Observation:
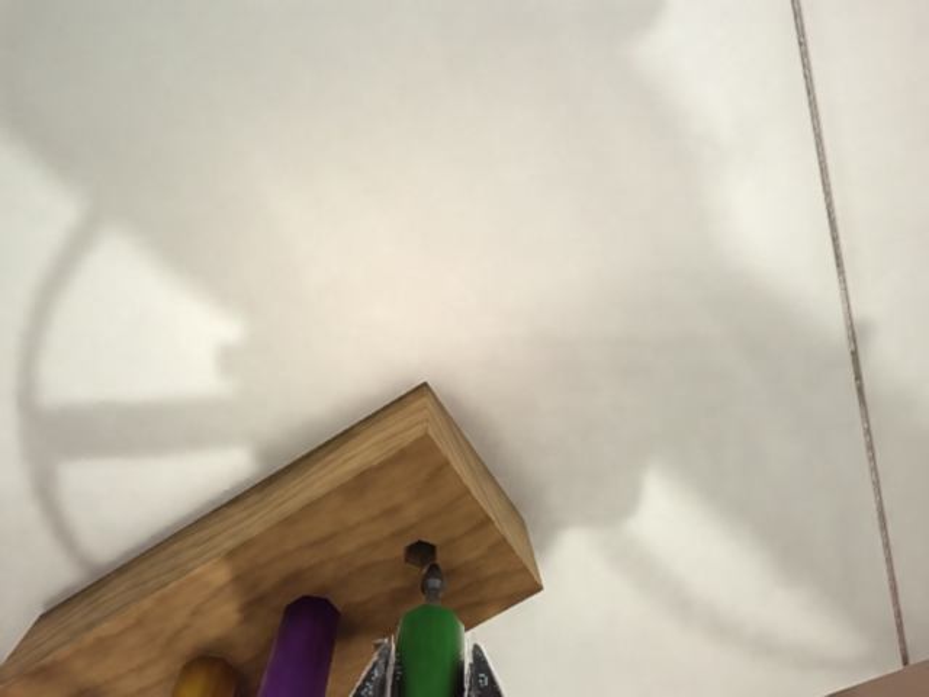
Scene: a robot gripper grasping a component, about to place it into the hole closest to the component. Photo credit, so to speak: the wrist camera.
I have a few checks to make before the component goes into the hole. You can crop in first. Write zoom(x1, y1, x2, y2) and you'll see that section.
zoom(350, 497, 550, 697)
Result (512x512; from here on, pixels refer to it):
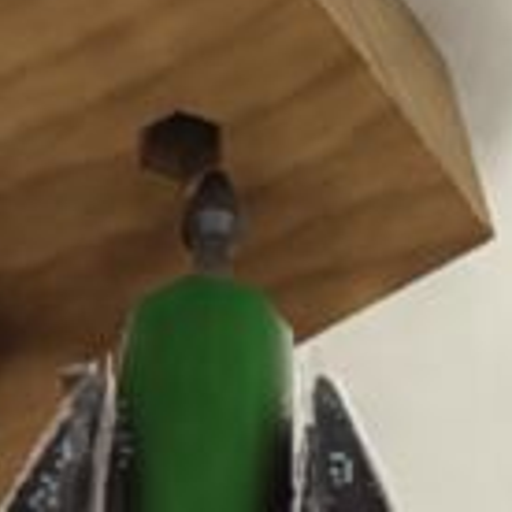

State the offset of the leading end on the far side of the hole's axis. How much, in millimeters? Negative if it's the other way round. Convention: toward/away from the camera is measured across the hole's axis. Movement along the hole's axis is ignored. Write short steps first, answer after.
Leading end at (216, 176), hole at (180, 149)
Gap along the axis ≈ 1.2 mm
Pushed straight in, it lands at (216, 165)
Its miss has a component of 18.5 px away from the camera
Scale that way ≈ 10.68 px/mm
Offset = 18.5 / 10.68 = 1.7 mm
Final answer: 1.7

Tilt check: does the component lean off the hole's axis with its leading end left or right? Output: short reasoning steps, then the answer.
Leading end at (216, 176)
20 mm back along its center line: (202, 388)
If it were straight, that would be at (226, 383)
The difference has a component of 23.7 px left
At about 15.48 px/mm, that's 23.7 / 15.48 = 1.5 mm
Its tail end leans asin(1.5 / 20) = 4° that way, so its leading end points right
Final answer: Right

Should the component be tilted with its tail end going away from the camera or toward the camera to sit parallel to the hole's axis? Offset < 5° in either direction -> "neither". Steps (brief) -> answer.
If it were straight, the component would be seen about 39° from end-on
It's seen about 40° from end-on
Its tail end leans 40 - 39 = 1° away from the camera, so its leading end points toward the camera
Final answer: neither

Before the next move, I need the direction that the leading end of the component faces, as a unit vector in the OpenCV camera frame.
[0.00, -0.36, 0.93]

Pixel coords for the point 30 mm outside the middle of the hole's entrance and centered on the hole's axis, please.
(185, 481)

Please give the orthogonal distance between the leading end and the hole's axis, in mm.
3.2 mm
